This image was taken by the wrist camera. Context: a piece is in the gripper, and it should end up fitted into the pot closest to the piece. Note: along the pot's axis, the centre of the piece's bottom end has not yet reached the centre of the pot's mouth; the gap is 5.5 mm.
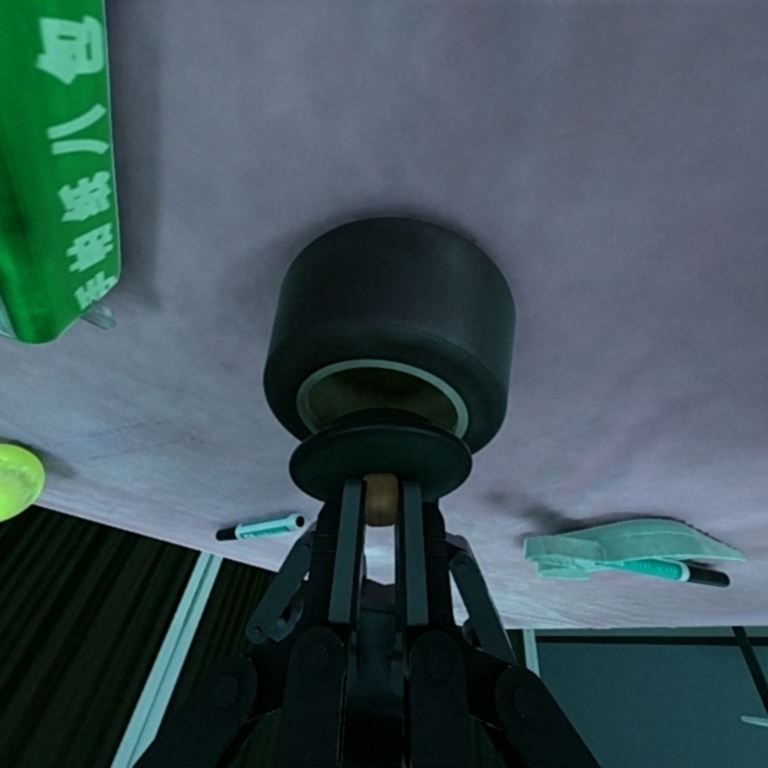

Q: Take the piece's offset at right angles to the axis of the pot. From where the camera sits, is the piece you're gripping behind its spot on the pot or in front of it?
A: Behind
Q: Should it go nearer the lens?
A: Yes
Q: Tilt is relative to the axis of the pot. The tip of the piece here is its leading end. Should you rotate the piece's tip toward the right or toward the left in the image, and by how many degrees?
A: Toward the right, 9°
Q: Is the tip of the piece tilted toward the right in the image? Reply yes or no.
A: no
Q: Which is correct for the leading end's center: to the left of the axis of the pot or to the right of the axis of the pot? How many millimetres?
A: Right, 1 mm
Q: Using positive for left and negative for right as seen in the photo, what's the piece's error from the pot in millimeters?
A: -1 mm
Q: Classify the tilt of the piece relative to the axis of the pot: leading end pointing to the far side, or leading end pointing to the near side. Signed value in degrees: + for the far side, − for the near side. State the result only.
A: 1
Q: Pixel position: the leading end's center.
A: (380, 441)
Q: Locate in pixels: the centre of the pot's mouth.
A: (380, 419)
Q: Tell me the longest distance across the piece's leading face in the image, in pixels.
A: 118 px
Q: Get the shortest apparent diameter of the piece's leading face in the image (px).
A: 62 px
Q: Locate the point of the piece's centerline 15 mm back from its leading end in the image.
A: (381, 481)
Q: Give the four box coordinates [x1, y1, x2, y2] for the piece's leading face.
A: [321, 406, 438, 468]
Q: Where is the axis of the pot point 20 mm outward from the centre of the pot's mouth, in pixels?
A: (372, 470)
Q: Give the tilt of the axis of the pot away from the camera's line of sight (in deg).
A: 56°
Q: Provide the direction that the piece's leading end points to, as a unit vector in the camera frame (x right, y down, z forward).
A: [-0.03, -0.77, 0.64]
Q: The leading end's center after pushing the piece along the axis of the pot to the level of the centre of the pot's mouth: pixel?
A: (382, 428)
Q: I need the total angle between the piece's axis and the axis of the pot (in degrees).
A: 9°
